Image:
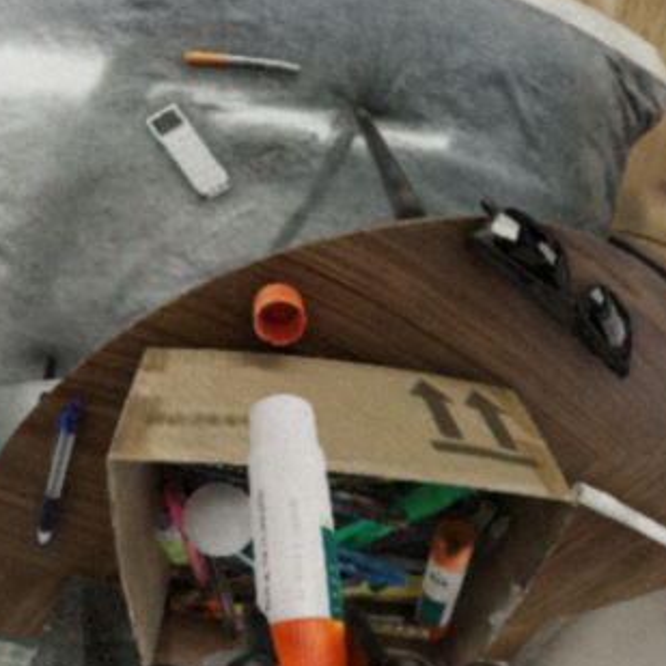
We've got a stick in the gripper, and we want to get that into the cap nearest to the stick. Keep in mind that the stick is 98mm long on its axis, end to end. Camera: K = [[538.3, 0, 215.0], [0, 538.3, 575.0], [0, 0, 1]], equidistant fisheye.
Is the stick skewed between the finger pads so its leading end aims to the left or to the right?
Left
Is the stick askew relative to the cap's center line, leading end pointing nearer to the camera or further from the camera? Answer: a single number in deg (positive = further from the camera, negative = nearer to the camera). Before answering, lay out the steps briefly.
Leading end at [280, 414]
50 mm back along its center line: [294, 539]
If it were straight, that would be at [288, 508]
The difference has a component of 38.5 px further from the camera
At about 2.26 px/mm, that's 38.5 / 2.26 = 17.0 mm
Its tail end leans asin(17.0 / 50) = 20° that way, so its leading end points nearer to the camera
Answer: -20
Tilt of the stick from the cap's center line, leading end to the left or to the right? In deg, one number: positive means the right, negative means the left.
-1
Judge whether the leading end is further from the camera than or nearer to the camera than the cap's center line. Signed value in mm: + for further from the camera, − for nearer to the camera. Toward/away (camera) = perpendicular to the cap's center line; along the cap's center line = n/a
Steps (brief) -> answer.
Leading end at [280, 414], cap at [279, 322]
Gap along the axis ≈ 92.4 mm
Pushed straight in, it lands at [271, 315]
Its miss has a component of 7.3 px nearer to the camera
Scale that way ≈ 1.76 px/mm
Offset = 7.3 / 1.76 = 4.1 mm
Answer: -4.1
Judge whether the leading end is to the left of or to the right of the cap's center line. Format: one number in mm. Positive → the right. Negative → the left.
-3.8
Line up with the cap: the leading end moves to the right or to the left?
Right
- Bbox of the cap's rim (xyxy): [256, 301, 303, 342]
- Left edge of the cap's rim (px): [256, 324]
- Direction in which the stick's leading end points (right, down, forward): [-0.03, -0.94, 0.34]
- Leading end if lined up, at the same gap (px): [292, 423]
